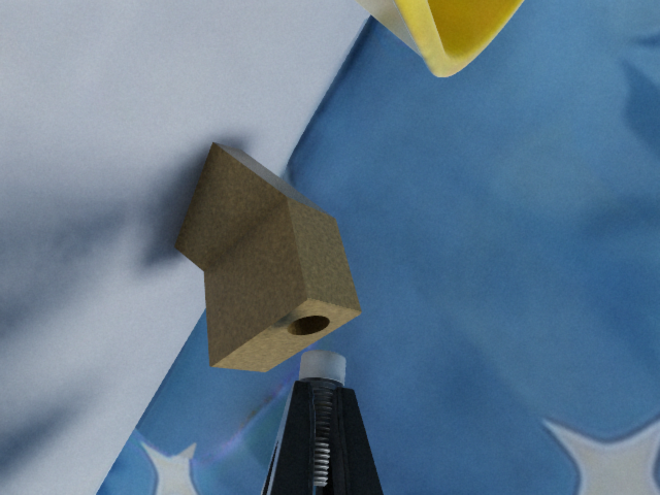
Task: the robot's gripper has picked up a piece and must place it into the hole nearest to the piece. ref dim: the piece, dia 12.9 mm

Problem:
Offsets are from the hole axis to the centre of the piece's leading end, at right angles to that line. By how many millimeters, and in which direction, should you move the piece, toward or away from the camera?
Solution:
6.7 mm away from the camera
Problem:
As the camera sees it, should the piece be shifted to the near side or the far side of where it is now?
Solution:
the far side
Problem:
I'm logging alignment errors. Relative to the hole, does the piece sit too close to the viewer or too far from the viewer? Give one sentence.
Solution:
It sits too close to the viewer.
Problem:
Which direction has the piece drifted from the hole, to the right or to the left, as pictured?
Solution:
It has drifted to the right.
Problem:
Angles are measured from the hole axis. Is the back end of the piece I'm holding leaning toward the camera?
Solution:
No.
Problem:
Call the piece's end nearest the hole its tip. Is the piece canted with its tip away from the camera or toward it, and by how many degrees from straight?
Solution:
Tip toward the camera, 3°
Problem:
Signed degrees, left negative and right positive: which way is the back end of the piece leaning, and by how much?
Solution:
-17°
